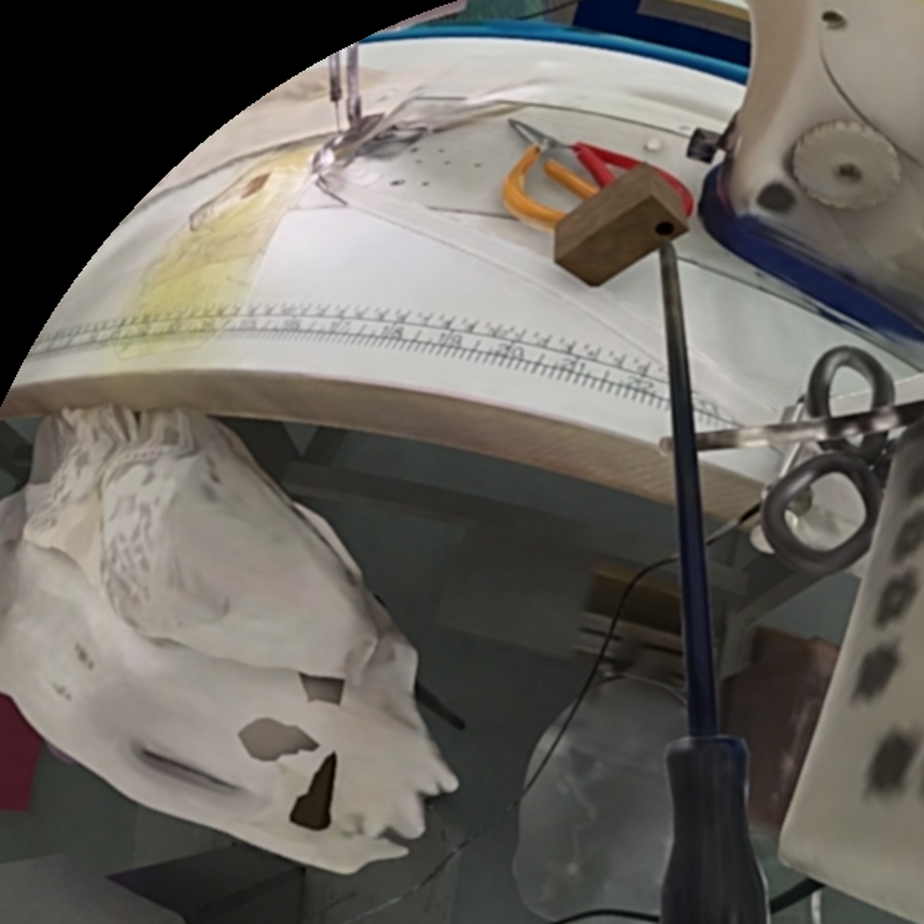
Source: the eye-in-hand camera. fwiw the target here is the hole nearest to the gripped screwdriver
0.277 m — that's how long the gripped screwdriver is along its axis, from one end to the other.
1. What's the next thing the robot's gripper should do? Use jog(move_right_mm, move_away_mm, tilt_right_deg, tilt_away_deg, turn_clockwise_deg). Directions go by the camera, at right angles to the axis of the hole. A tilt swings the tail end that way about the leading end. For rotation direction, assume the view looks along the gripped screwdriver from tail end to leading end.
jog(0.2, -3.5, 3, 6, 0)
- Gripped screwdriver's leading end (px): (666, 239)
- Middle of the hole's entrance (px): (664, 228)
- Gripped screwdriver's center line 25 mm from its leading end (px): (668, 268)
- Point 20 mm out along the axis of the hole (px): (670, 255)
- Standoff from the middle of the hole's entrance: 3 mm
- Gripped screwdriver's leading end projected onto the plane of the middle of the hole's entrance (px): (665, 235)
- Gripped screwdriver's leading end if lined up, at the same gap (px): (665, 232)
